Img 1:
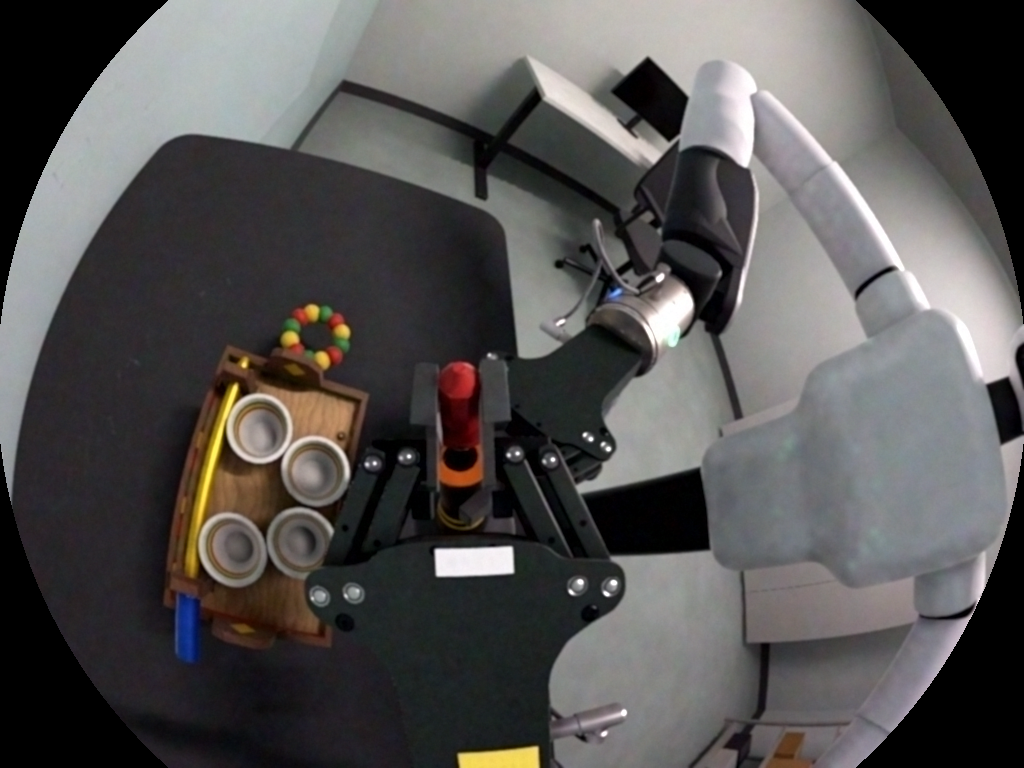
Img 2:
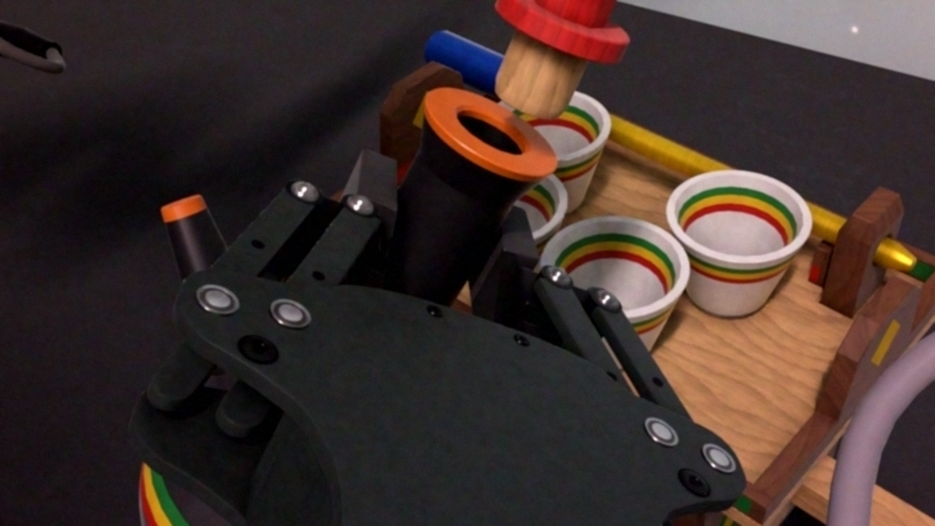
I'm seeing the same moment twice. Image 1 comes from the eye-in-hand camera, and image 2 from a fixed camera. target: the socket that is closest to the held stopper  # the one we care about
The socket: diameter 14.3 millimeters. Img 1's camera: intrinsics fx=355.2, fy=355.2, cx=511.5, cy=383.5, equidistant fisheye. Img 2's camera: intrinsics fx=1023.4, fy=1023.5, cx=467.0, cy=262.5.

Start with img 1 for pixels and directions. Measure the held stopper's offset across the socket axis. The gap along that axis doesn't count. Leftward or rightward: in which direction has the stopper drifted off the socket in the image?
Rightward

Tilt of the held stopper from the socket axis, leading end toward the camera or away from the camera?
away

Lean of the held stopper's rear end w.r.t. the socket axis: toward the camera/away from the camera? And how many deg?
toward, 7°

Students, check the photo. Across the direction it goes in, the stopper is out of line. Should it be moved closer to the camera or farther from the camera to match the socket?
Closer

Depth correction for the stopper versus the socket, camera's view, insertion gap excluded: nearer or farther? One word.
nearer

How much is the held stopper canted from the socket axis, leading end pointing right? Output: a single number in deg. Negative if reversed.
0
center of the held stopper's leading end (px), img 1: [460, 437]
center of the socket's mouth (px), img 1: [459, 455]
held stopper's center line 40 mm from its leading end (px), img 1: [459, 378]
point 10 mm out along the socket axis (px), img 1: [458, 442]
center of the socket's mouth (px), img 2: [493, 129]
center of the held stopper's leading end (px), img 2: [526, 104]
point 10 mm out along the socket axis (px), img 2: [518, 84]
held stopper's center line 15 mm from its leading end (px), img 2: [560, 27]
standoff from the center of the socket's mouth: 8.3 mm
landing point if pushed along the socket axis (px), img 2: [505, 141]
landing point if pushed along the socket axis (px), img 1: [460, 448]
